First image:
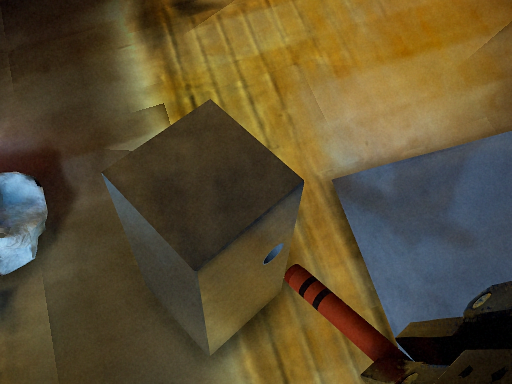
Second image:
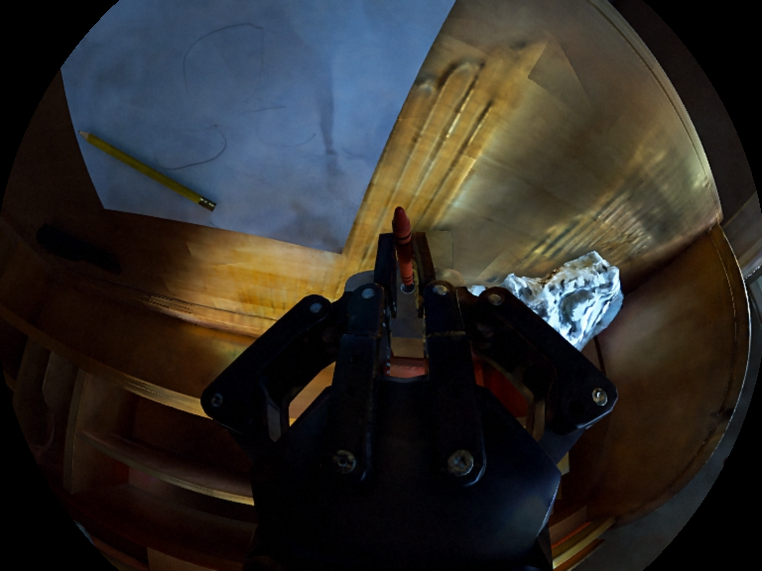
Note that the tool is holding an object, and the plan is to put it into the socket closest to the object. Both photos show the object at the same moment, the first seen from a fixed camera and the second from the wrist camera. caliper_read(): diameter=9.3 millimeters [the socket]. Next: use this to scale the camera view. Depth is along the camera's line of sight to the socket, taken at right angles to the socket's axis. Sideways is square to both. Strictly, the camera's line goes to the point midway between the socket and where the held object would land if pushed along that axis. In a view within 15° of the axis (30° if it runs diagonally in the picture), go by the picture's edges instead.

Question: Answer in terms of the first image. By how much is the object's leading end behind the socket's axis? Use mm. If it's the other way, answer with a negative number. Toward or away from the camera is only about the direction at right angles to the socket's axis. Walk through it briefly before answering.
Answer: The first image: leading end at (291, 271), socket at (273, 254)
The second image: leading end at (407, 280), socket at (407, 287)
Let g be the gap along the axis, d the offset away from the first image's camera, and s the offset downward in the first image
s ≈ 0.1 mm
In the first image it looks 8.8 mm out along the axis: 0.97 g + 0.25 d = 8.8
In the second image it looks 4.6 mm out along the axis: 0.53 g + 0.83 d + 0.15 s = 4.6
Solving: g = 9.2 mm, d = -0.3 mm
So: -0.3
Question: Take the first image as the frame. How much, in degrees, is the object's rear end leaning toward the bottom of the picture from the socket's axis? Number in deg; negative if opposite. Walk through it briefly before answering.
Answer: Leading end at (291, 271)
30 mm back along its center line: (356, 329)
If it were straight, that would be at (356, 335)
The difference has a component of 4.0 px toward the top of the picture
At about 3.13 px/mm, that's 4.0 / 3.13 = 1.3 mm
Its rear end leans asin(1.3 / 30) = 2° that way, so its leading end points toward the bottom of the picture
So: -2
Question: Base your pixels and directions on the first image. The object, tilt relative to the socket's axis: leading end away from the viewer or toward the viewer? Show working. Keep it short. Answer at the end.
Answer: If it were straight, the object would be seen about 78° from end-on
It's seen about 64° from end-on
Its rear end leans 78 - 64 = 14° toward the viewer, so its leading end points away from the viewer
So: away
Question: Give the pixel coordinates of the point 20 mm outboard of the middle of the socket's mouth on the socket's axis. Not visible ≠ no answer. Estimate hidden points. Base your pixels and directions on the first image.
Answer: (314, 293)
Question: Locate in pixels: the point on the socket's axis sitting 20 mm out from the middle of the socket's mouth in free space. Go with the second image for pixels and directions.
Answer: (405, 270)
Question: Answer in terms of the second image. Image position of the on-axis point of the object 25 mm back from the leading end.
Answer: (405, 266)
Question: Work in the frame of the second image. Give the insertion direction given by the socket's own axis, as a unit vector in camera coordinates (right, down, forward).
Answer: [0.14, 0.53, 0.83]
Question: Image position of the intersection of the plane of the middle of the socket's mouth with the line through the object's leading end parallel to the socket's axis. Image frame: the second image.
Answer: (408, 287)
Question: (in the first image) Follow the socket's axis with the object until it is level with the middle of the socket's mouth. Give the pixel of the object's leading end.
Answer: (272, 254)
